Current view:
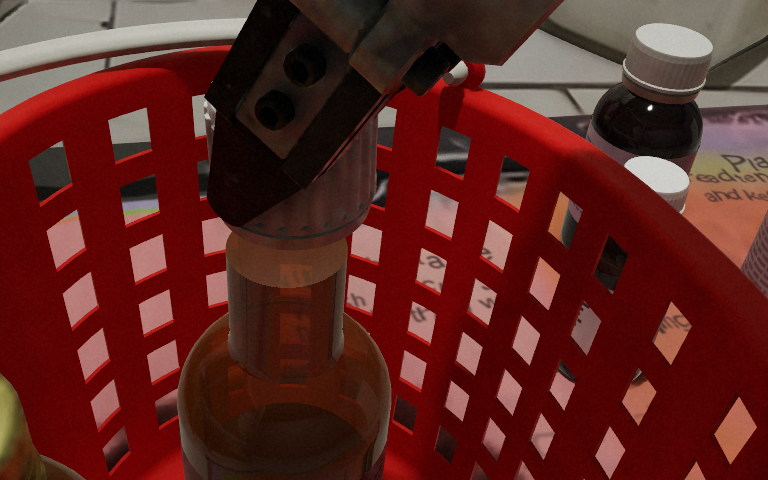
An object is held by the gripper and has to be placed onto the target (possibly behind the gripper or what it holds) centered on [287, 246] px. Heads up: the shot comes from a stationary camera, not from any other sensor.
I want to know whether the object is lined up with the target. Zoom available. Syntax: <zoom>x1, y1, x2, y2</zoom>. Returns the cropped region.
<zoom>190, 120, 440, 370</zoom>
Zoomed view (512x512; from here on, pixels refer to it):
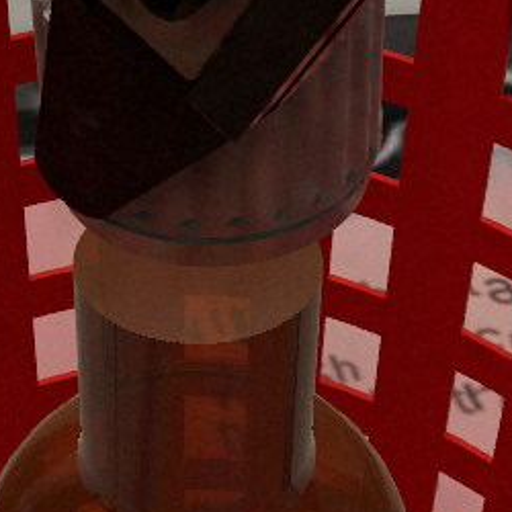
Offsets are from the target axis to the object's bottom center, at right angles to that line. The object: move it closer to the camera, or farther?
Closer
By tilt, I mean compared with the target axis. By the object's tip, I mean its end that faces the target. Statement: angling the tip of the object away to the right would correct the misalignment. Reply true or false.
false
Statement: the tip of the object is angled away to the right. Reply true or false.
true
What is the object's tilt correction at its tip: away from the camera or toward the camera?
The tip needs 3° toward the camera.
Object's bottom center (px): x=214, y=163
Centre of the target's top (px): x=199, y=259
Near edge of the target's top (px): x=197, y=344
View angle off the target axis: 50°
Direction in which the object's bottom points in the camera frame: [-0.05, 0.74, 0.67]
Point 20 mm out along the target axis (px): x=201, y=87
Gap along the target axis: 5.6 mm
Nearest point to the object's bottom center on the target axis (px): x=199, y=213
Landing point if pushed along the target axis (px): x=213, y=209
